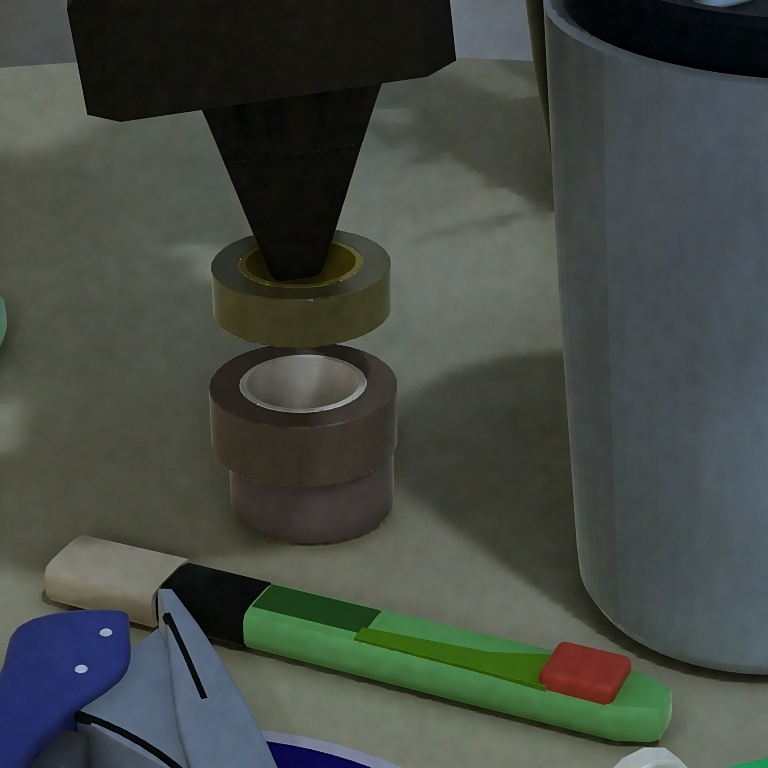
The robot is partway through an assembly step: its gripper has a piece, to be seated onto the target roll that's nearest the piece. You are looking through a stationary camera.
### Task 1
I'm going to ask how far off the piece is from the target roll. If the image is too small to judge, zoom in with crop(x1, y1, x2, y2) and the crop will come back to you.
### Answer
crop(160, 220, 490, 550)
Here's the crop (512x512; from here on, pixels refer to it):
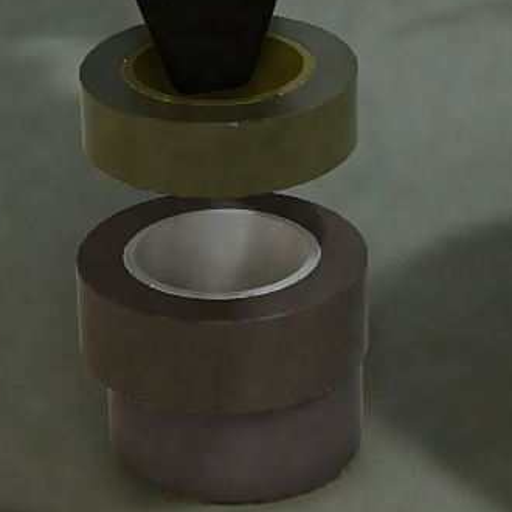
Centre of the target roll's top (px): [221, 251]
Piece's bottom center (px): [221, 139]
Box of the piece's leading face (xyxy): [83, 82, 359, 199]
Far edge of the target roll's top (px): [219, 187]
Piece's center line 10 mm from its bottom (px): [218, 72]
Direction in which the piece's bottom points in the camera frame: [0.02, 0.89, 0.45]
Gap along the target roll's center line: 19 mm
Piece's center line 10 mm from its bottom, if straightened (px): [219, 72]
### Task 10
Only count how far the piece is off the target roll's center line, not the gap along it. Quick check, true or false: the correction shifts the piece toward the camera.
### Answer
False
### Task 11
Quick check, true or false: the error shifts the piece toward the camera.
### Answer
True
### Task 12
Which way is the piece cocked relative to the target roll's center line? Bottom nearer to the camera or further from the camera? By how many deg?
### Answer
0°
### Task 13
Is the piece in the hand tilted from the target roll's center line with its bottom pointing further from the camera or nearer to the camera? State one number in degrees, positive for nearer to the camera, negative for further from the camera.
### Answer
0
